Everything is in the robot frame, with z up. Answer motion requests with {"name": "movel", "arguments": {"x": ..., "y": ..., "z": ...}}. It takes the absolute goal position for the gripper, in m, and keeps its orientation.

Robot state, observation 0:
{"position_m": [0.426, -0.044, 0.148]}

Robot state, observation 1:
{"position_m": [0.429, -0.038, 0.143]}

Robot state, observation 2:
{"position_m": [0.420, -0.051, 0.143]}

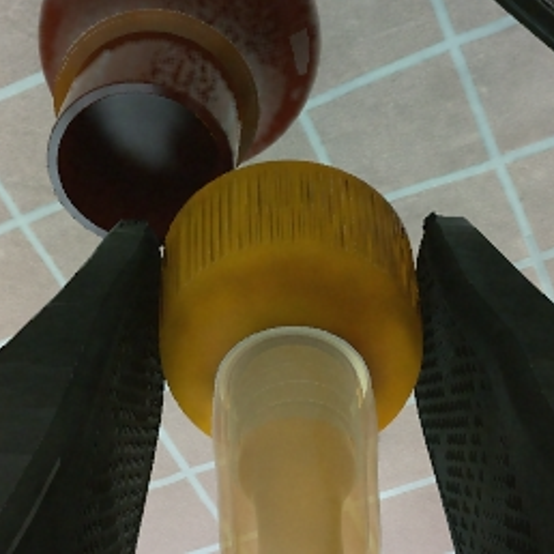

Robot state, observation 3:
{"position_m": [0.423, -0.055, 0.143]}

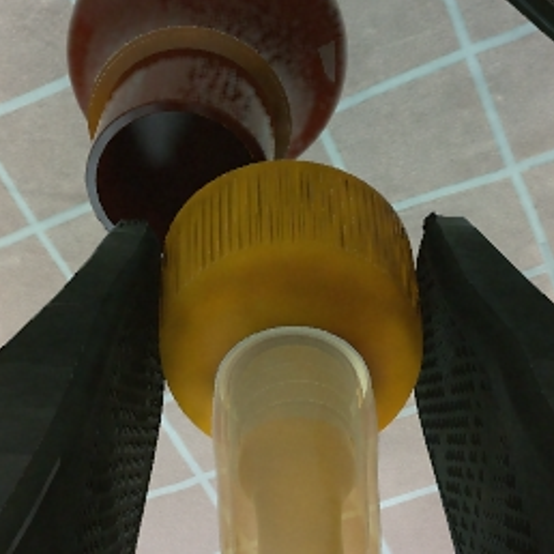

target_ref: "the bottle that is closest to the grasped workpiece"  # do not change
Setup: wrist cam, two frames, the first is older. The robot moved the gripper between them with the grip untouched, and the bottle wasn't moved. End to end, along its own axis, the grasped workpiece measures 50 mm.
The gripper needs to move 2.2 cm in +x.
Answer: {"name": "movel", "arguments": {"x": 0.445, "y": -0.055, "z": 0.143}}
